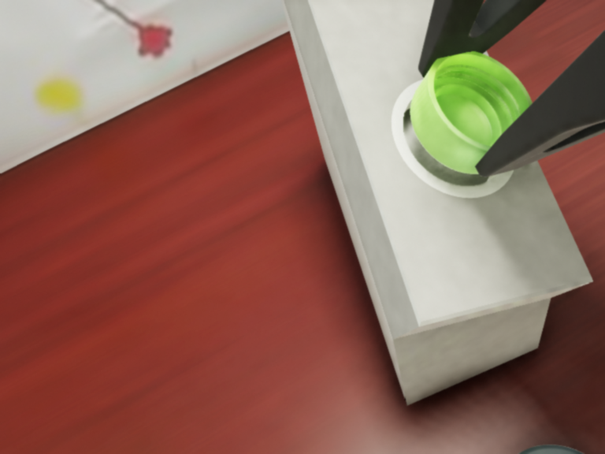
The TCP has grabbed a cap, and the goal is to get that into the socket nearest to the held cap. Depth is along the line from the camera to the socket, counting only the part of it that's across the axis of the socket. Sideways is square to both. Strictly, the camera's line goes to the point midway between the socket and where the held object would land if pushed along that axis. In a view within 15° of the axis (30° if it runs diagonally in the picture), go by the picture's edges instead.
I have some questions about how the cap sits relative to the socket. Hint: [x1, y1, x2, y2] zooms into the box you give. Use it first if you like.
[310, 20, 520, 230]
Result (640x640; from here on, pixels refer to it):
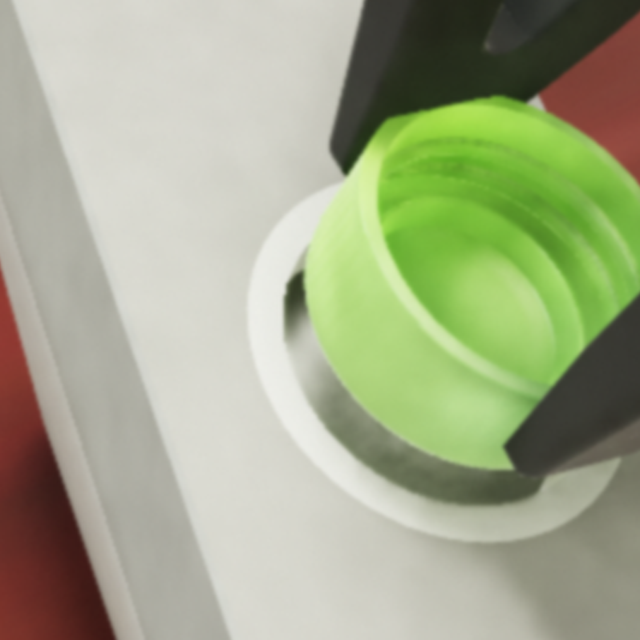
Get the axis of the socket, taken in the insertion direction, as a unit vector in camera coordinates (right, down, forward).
[-0.19, 0.37, 0.91]
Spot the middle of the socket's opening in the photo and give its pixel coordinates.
x=441, y=350
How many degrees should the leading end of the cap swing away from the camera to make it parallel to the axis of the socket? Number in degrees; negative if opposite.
+3.7
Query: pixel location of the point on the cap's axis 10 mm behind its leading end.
x=510, y=260
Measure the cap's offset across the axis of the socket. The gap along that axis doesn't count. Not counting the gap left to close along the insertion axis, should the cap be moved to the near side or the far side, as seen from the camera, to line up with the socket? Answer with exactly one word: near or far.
far
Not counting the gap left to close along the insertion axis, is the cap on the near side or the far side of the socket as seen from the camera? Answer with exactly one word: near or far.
near
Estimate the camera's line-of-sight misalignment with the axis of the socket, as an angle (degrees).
42.0 degrees
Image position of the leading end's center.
x=448, y=327
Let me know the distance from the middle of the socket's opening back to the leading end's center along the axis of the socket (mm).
4.4 mm
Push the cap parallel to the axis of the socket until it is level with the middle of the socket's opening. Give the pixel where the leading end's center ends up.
x=426, y=353
